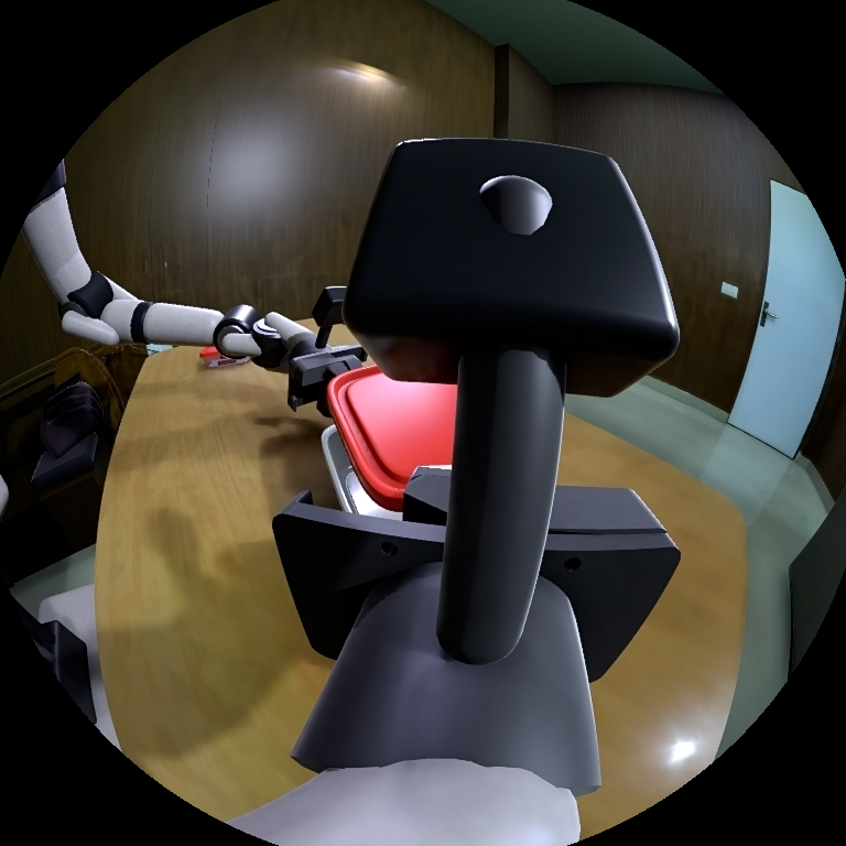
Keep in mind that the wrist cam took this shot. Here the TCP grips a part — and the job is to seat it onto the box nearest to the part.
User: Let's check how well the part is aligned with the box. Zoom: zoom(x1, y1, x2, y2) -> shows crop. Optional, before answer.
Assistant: zoom(230, 230, 620, 620)
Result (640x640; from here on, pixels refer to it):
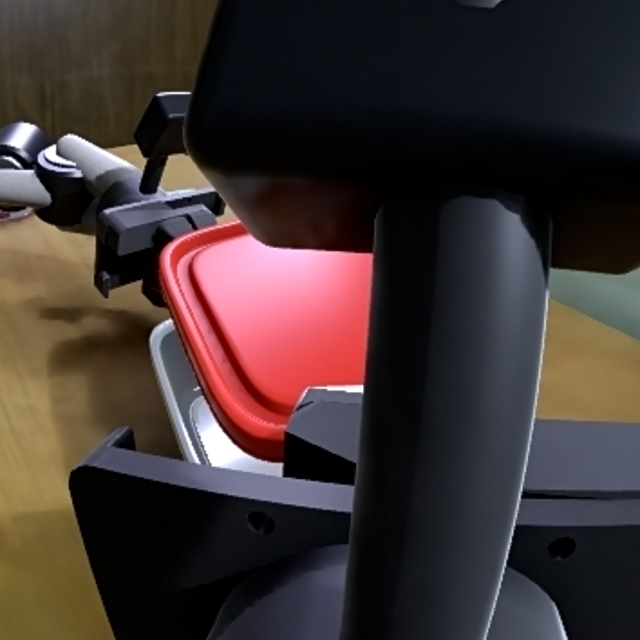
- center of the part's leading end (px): (312, 301)
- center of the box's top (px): (284, 373)
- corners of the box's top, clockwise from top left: (140, 320), (325, 289), (477, 438), (210, 527)
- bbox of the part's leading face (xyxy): [146, 206, 533, 488]
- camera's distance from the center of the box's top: 24.5 cm
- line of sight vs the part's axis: 54°
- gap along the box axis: 40.2 mm
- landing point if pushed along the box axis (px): (307, 374)
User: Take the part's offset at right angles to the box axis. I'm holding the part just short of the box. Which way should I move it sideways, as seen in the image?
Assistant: Left.
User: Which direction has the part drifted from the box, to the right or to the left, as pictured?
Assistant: It has drifted to the right.
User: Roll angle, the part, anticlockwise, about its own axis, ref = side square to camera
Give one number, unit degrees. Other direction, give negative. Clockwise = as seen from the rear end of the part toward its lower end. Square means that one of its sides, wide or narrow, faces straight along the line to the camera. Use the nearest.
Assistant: 25
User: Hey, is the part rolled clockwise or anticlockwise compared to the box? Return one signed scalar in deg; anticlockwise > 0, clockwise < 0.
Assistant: 1
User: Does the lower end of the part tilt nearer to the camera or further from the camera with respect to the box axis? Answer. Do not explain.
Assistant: further
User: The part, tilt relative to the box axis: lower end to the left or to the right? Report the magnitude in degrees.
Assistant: right, 4°
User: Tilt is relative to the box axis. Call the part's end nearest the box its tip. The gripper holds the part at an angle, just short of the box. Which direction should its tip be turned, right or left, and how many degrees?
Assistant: Left, 4 degrees
